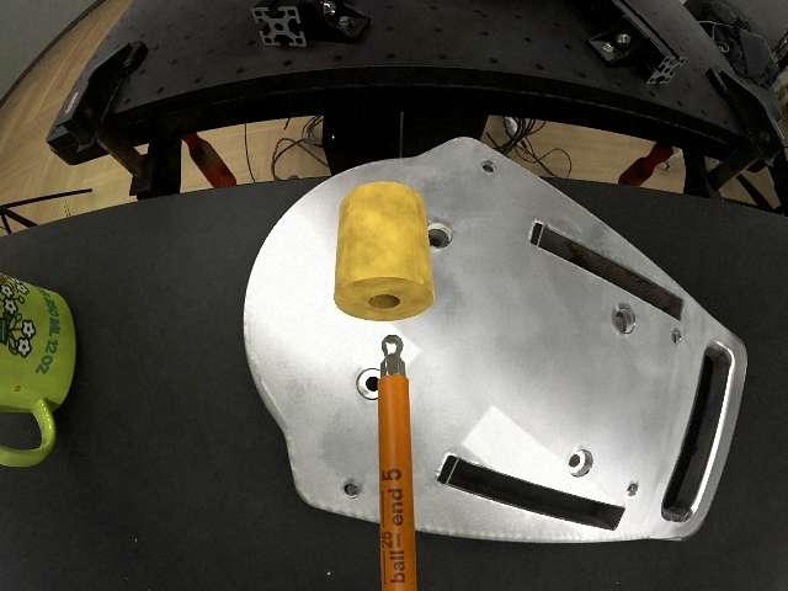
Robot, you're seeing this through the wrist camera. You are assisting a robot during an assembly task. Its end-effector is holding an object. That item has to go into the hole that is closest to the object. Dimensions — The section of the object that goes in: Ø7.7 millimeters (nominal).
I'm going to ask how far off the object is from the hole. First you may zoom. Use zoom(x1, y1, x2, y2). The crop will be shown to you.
zoom(280, 260, 490, 470)
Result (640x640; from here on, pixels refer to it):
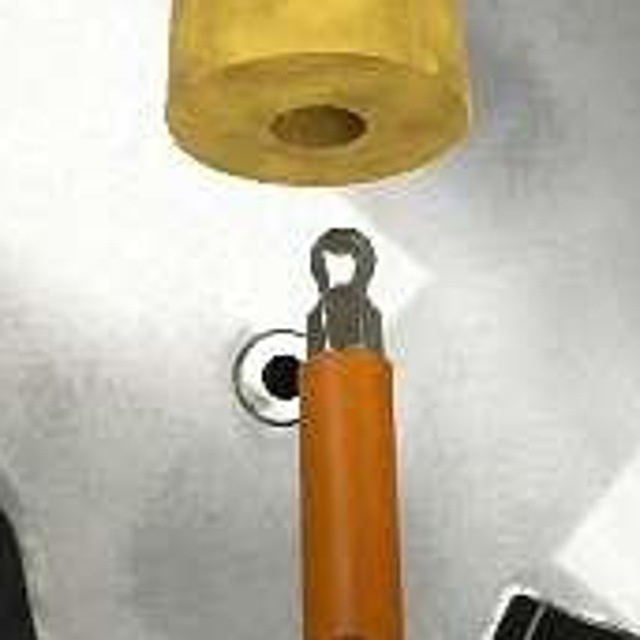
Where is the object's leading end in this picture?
(342, 235)
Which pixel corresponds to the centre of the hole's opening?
(318, 128)
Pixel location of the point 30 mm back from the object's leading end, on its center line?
(352, 583)
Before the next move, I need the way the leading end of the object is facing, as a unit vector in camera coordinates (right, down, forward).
[-0.03, -0.85, 0.53]
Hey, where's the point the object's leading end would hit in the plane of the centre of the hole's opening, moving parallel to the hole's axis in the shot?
(338, 129)
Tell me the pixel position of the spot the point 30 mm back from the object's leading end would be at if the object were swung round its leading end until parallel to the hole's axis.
(353, 586)
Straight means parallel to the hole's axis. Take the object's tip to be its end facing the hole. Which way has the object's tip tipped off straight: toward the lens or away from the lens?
Away from the lens, by 5°.
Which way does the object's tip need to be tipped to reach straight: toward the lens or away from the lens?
Toward the lens, by 5°.
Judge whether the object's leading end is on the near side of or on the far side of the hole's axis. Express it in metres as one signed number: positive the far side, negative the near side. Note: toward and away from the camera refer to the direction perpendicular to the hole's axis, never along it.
0.0004
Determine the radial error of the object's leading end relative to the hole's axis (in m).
0.0019 m
